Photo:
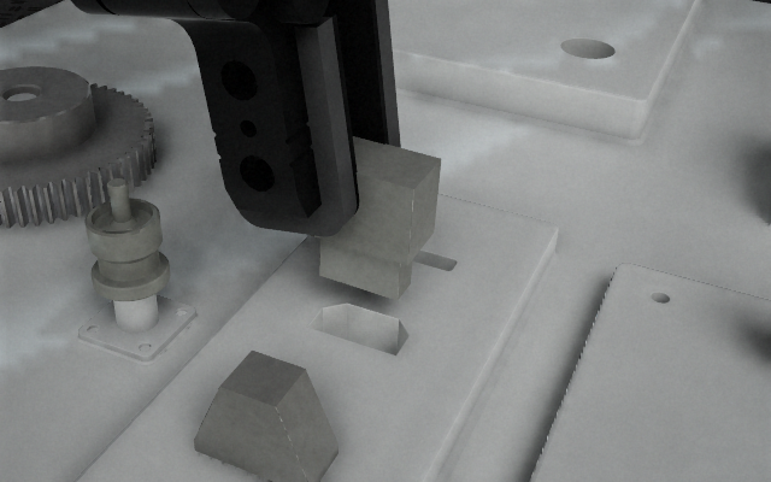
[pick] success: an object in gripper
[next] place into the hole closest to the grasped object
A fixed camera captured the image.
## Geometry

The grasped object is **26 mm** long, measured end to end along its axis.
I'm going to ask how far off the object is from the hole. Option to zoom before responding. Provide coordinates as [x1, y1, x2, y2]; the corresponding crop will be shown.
[160, 110, 470, 420]
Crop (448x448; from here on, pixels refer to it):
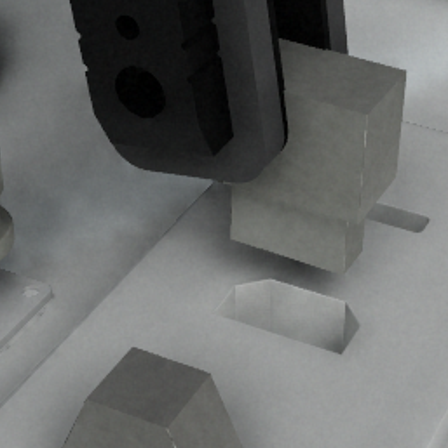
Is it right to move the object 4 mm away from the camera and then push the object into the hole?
No. That move goes the wrong way. Move the object 4 mm toward the camera. Then push it straight in.
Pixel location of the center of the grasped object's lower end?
(299, 240)
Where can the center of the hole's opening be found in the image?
(292, 310)
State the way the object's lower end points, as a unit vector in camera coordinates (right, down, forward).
[-0.06, 0.83, 0.55]
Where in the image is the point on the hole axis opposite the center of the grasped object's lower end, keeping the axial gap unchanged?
(294, 258)
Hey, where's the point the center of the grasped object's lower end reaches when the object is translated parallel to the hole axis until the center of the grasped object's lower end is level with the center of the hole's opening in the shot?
(297, 292)
